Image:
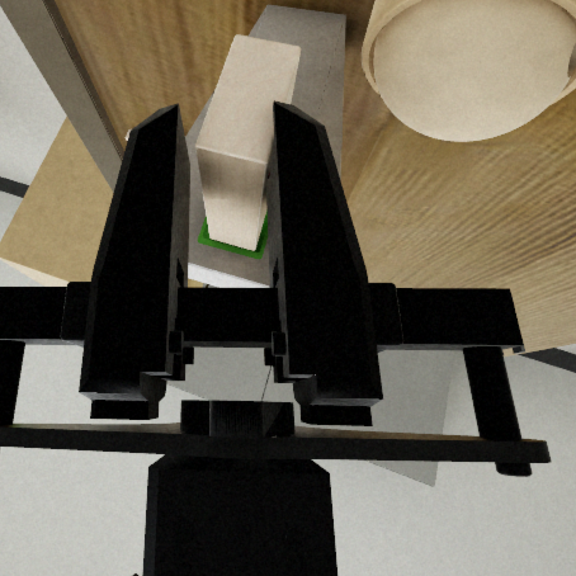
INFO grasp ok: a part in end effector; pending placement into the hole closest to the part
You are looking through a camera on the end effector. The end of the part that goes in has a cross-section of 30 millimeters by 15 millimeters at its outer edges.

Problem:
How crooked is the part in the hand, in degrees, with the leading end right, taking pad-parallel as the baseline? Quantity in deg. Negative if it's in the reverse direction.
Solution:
0

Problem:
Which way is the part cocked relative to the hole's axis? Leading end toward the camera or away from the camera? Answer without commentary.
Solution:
Away

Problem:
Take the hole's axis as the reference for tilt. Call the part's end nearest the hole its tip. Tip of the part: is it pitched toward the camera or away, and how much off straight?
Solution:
Away, 2°

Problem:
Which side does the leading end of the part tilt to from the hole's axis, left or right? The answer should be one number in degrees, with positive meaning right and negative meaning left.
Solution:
-3

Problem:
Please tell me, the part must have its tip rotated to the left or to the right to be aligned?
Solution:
To the right.

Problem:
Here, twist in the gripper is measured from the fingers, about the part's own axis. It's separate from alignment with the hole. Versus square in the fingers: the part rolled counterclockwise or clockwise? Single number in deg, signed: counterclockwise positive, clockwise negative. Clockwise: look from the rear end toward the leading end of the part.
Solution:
-17

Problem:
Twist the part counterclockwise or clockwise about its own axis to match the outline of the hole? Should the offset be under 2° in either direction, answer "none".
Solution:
none

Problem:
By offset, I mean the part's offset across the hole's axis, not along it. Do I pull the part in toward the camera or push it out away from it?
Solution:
Push it out away from the camera, 2.9 mm.

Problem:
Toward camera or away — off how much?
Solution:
2.9 mm toward the camera.

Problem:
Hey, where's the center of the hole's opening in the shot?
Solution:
(245, 198)

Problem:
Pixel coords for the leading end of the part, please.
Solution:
(244, 203)

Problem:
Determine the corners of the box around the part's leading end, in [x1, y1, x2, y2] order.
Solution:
[209, 158, 278, 251]

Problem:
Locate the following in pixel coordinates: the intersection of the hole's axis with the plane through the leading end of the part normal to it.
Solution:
(244, 195)

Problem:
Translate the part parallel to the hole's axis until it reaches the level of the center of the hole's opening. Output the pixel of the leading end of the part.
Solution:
(245, 206)
